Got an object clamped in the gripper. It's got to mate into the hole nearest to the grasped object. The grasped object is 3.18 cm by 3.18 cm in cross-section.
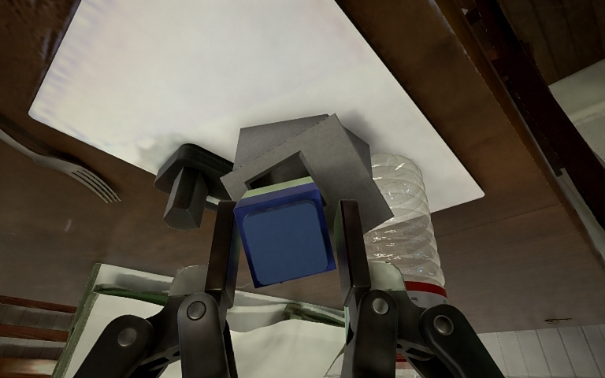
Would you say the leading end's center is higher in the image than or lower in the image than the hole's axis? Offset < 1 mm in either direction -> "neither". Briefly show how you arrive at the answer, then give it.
Leading end at [286, 214], hole at [288, 194]
Gap along the axis ≈ 6.1 mm
Pushed straight in, it lands at [286, 213]
Its miss has a component of 19.6 px toward the bottom of the picture
Scale that way ≈ 1.96 px/mm
Offset = 19.6 / 1.96 = 10.0 mm
=> lower

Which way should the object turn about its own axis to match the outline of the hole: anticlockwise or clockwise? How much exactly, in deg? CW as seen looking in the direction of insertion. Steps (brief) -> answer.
Across its leading end, its midline runs from [254, 222] to [317, 207]
Matched to the hole, that would run from [257, 230] to [314, 198]
So it's rolled about 17° clockwise
=> anticlockwise, 17 deg

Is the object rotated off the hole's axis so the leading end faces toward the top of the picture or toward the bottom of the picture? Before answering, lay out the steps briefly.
Leading end at [286, 214]
30 mm back along its center line: [286, 233]
If it were straight, that would be at [286, 219]
The difference has a component of 14.1 px toward the bottom of the picture
At about 2.54 px/mm, that's 14.1 / 2.54 = 5.6 mm
Its back end leans asin(5.6 / 30) = 11° that way, so its leading end points toward the top of the picture
=> up

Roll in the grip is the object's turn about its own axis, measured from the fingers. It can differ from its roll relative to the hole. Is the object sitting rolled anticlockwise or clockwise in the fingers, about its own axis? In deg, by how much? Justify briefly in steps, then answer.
Across its leading end, its midline runs from [254, 222] to [317, 207]
Square in the fingers, that would run from [253, 214] to [318, 214]
So it's rolled about 13° anticlockwise
=> anticlockwise, 13 deg

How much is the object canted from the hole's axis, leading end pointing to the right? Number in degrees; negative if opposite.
0
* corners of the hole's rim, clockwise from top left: [243, 182], [300, 149], [333, 206], [276, 239]
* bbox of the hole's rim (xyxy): [243, 149, 333, 239]
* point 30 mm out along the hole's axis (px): [289, 194]
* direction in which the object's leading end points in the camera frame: [-0.05, -0.17, 0.98]
